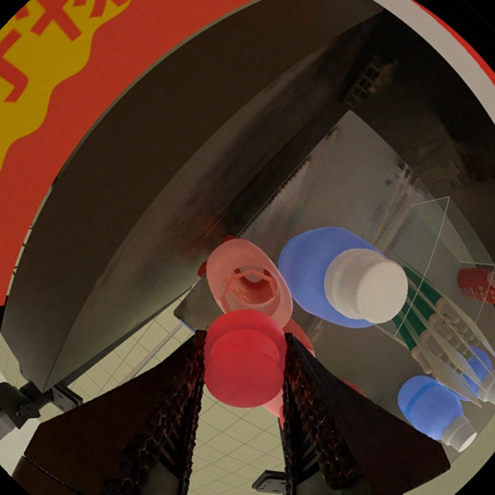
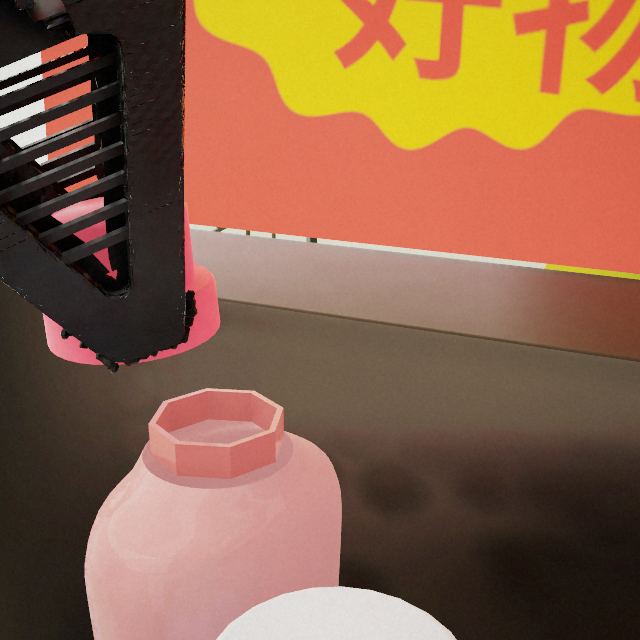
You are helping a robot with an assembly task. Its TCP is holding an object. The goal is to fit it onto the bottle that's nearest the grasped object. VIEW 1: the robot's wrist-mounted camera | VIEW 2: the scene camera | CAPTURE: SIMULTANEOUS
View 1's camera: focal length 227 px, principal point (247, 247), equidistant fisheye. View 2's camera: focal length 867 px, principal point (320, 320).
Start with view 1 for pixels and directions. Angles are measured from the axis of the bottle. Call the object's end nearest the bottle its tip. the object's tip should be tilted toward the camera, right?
no

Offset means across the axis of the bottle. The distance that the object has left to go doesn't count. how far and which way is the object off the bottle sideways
1.9 mm left

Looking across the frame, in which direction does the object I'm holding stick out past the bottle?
To the left.

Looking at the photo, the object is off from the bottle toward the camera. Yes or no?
No

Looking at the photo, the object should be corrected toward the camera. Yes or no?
Yes
